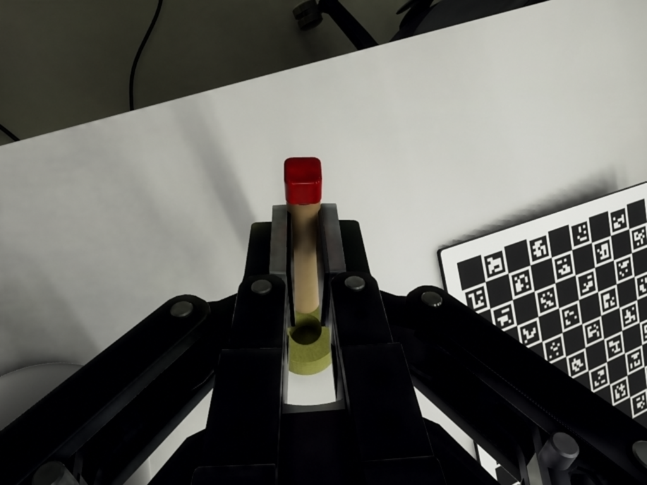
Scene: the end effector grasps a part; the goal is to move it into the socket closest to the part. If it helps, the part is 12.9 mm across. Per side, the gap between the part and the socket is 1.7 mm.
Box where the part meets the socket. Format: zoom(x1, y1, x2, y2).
zoom(250, 230, 390, 370)
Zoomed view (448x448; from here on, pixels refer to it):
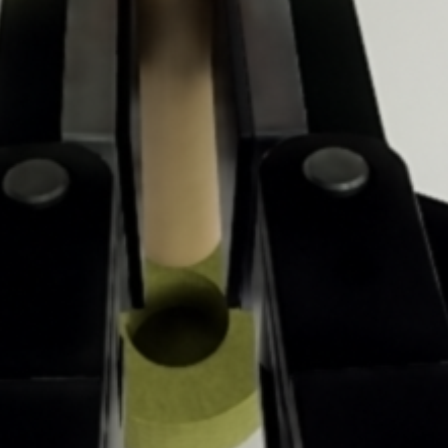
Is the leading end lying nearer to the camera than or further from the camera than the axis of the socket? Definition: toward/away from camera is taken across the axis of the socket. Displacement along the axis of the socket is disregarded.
Further
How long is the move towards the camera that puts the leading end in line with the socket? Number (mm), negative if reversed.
4.2
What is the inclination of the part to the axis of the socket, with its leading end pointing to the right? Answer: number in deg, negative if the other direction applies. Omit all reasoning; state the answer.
-0.8
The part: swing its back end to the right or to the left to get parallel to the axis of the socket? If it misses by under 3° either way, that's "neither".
neither
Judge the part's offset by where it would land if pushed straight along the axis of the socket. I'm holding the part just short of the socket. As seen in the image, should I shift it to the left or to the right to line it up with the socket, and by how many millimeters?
To the left, 0.7 mm
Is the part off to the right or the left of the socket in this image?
The right
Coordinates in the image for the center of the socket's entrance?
(177, 317)
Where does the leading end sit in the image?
(177, 226)
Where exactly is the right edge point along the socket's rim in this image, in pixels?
(229, 313)
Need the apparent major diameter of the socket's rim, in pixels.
105
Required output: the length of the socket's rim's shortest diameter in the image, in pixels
98
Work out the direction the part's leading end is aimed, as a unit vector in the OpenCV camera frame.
[-0.03, 0.57, 0.82]
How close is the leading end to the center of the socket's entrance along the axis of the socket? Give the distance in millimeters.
22.9 mm
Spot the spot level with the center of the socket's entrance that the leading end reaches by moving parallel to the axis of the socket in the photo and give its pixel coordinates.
(180, 291)
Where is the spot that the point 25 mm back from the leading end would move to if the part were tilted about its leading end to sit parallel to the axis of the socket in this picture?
(172, 137)
